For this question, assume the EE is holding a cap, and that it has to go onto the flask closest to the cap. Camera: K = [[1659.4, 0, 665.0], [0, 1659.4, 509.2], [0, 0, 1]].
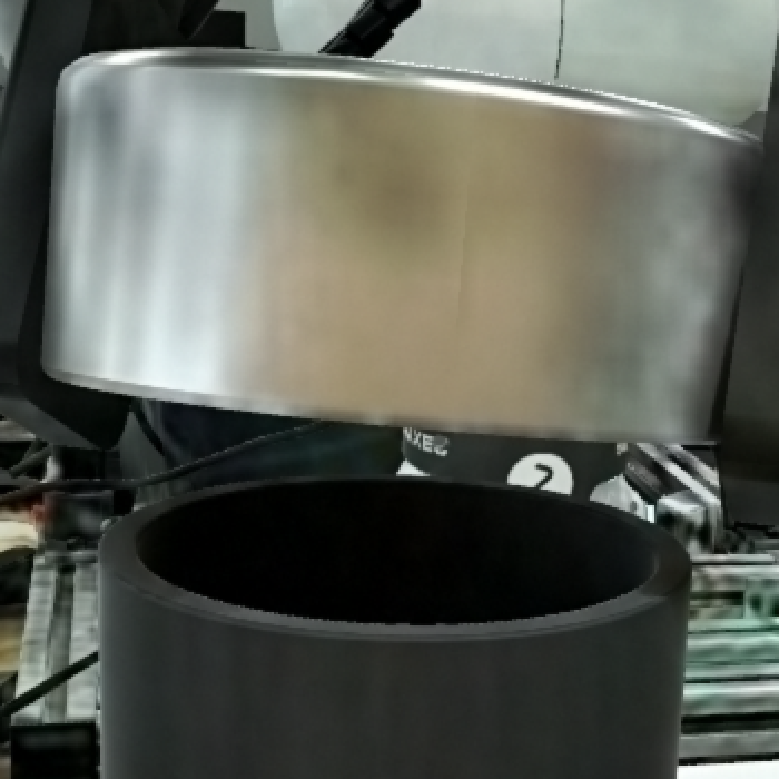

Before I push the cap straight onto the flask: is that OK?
No. Tilt the cap's back end 2.9 degrees to the left and 8.1 degrees toward the viewer, pivoting on its leading end. Then slide it straight on.
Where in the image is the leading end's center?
(408, 405)
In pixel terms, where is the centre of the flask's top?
(403, 541)
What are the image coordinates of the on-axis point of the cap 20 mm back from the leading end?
(428, 156)
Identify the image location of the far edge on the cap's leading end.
(406, 389)
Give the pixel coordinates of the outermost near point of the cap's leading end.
(410, 429)
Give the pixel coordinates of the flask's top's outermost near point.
(400, 638)
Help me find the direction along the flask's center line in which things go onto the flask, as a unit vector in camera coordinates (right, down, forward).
[-0.07, 0.97, 0.25]
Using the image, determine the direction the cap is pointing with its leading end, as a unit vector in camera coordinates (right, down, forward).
[-0.10, 0.99, 0.10]
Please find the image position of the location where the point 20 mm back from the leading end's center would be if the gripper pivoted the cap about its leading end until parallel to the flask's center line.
(416, 154)
